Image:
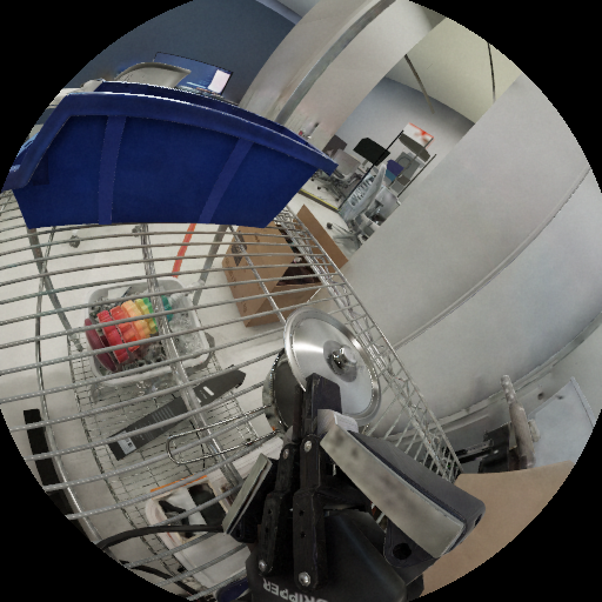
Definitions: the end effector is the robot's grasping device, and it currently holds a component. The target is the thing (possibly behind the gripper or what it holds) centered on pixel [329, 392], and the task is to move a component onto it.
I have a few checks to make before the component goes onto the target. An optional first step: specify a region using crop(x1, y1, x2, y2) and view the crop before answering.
crop(220, 250, 460, 490)
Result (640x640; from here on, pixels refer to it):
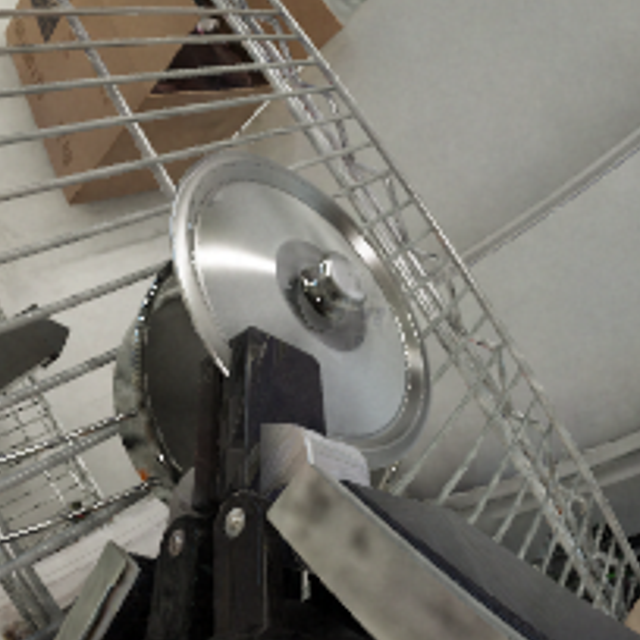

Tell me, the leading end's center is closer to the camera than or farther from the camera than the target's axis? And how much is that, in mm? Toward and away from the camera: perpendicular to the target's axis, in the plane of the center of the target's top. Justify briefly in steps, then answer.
Leading end at [311, 301], target at [291, 379]
Gap along the axis ≈ 19.7 mm
Pushed straight on, it lands at [268, 327]
Its miss has a component of 4.1 px farther from the camera
Scale that way ≈ 2.48 px/mm
Offset = 4.1 / 2.48 = 1.7 mm
Answer: 1.7 mm farther

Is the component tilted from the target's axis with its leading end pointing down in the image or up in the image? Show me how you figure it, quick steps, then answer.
Leading end at [311, 301]
10 mm back along its center line: [338, 283]
If it were straight, that would be at [335, 286]
The difference has a component of 1.9 px up in the image
At about 3.74 px/mm, that's 1.9 / 3.74 = 0.5 mm
Its rear end leans asin(0.5 / 10) = 3° that way, so its leading end points down in the image
Answer: down

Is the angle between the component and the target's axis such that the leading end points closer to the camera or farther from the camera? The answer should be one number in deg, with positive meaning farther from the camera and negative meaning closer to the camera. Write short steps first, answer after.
If it were straight, the component would be seen about 49° from end-on
It's seen about 59° from end-on
Its rear end leans 59 - 49 = 10° farther from the camera, so its leading end points closer to the camera
Answer: -10
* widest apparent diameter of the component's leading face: 307 px
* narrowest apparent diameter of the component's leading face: 169 px
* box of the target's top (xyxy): [134, 231, 406, 547]
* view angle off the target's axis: 44 degrees
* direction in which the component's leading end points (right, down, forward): [-0.62, 0.63, 0.47]
